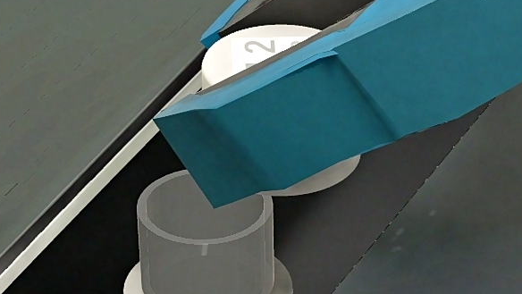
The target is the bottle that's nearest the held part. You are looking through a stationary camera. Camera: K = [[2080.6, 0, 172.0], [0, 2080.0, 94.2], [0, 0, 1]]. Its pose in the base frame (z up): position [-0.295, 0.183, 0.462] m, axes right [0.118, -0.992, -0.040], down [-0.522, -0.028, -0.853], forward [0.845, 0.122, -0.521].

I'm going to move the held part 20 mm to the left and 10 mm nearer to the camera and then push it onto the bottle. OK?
Yes. It's already straight, so go ahead.
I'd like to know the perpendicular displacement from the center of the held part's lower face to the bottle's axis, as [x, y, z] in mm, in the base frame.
[-12.5, 18.7, 0.0]
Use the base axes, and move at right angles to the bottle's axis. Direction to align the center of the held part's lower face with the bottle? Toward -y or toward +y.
+y
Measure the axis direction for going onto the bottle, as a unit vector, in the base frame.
[0.00, 0.00, -1.00]
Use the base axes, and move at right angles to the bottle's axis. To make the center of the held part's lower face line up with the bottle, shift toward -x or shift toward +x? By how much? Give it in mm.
-x, 12 mm
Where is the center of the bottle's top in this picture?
(204, 205)
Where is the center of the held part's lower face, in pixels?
(280, 151)
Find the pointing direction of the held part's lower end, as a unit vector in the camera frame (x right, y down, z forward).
[0.03, 0.85, 0.52]
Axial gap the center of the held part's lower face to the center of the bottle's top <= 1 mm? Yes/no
no
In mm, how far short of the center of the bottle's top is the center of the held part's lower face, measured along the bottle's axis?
9 mm
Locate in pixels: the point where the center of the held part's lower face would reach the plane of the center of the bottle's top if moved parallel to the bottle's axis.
(280, 180)
